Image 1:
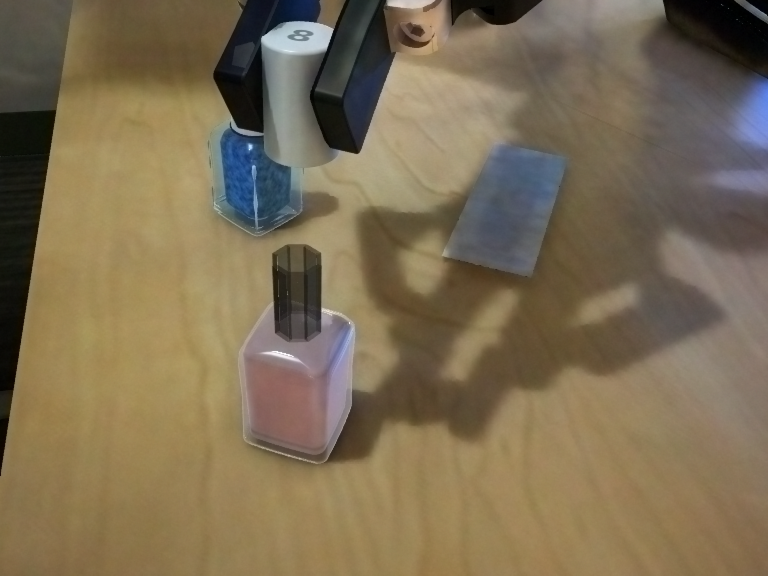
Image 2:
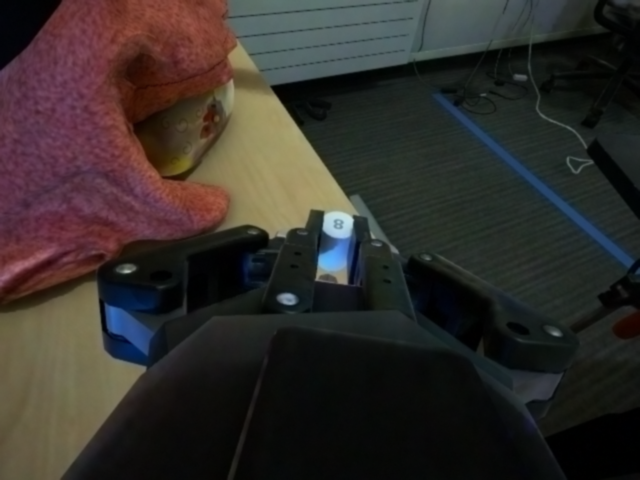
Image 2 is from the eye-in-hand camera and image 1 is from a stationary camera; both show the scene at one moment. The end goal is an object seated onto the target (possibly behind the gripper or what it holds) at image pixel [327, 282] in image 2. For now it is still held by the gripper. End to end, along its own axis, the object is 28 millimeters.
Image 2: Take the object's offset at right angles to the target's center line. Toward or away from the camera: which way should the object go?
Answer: Away from the camera
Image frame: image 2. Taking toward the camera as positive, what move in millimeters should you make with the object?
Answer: -3.0 mm
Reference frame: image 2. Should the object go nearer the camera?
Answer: No
